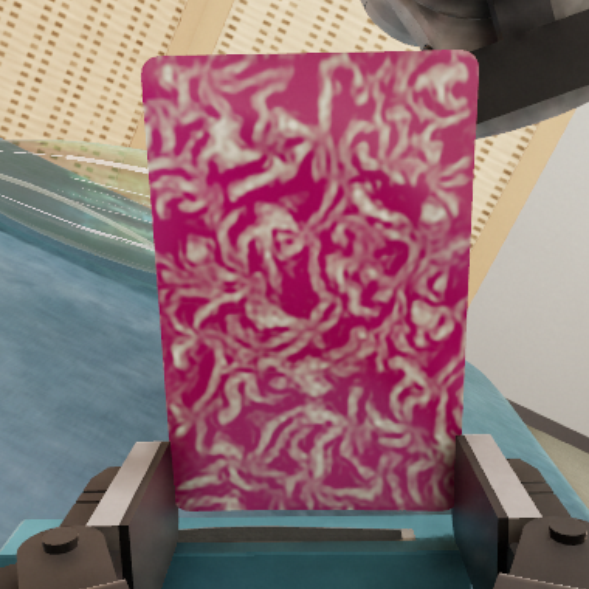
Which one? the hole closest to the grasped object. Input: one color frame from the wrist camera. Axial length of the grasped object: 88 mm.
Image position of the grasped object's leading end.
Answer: [315, 510]
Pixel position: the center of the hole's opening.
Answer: [250, 533]
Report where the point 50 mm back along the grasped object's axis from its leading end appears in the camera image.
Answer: [312, 270]
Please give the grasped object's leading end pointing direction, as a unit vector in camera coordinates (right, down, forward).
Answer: [0.02, 0.96, 0.29]
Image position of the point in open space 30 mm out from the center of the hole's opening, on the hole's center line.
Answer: [245, 395]
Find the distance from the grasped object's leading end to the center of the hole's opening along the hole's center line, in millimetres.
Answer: 6.0 mm
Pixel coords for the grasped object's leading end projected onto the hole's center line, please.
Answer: [249, 507]
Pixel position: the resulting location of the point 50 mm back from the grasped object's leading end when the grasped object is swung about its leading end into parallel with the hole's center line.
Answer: [310, 265]
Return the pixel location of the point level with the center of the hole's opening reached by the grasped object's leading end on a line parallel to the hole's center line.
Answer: [316, 537]
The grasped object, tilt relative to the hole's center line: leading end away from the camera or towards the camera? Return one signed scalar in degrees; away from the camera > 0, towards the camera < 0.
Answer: 5
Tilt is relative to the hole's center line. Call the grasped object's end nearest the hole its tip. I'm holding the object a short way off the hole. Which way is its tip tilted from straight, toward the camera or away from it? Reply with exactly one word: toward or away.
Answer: away
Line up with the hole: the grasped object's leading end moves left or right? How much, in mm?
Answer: Left, 13.3 mm
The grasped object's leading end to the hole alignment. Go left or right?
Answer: Left
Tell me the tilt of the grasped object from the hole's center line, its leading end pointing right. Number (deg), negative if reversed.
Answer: 0
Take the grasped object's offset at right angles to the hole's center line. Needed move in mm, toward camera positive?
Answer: -2.3 mm
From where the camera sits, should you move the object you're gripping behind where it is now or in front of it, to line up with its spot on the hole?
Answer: Behind
